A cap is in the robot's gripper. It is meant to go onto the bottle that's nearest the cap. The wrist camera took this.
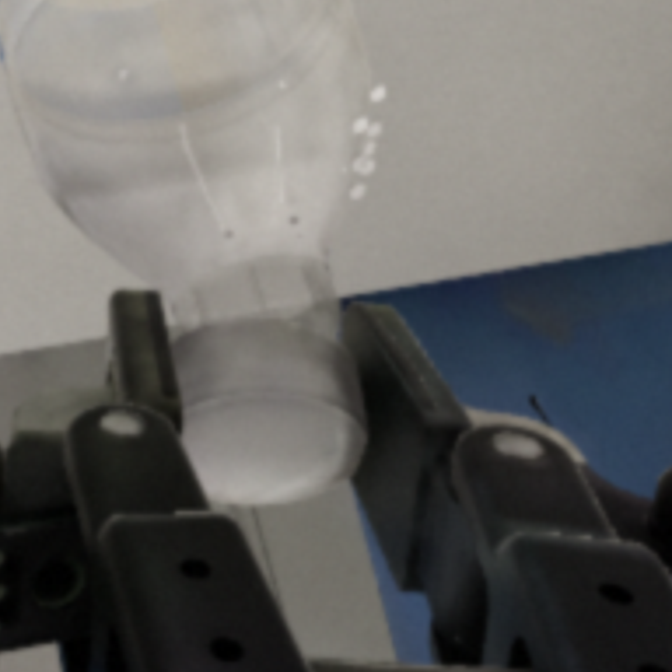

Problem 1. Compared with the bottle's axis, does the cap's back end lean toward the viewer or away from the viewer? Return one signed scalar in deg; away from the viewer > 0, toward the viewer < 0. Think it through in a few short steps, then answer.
If it were straight, the cap would be seen about 69° from end-on
It's seen about 57° from end-on
Its back end leans 69 - 57 = 12° toward the viewer, so its leading end points away from the viewer
Final answer: -12
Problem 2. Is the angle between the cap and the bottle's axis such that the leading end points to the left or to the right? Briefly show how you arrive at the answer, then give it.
Leading end at (249, 377)
10 mm back along its center line: (256, 441)
If it were straight, that would be at (269, 445)
The difference has a component of 10.9 px to the left
At about 7.42 px/mm, that's 10.9 / 7.42 = 1.5 mm
Its back end leans asin(1.5 / 10) = 9° that way, so its leading end points to the right
Final answer: Right
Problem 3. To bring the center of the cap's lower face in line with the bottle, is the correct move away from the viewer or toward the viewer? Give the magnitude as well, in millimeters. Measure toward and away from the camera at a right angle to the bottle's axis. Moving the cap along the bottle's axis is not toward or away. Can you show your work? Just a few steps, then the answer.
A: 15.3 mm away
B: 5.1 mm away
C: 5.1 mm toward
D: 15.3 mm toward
Leading end at (249, 377), bottle at (267, 349)
Gap along the axis ≈ 5.3 mm
Pushed straight on, it lands at (240, 342)
Its miss has a component of 13.9 px toward the viewer
Scale that way ≈ 2.72 px/mm
Offset = 13.9 / 2.72 = 5.1 mm
Final answer: B
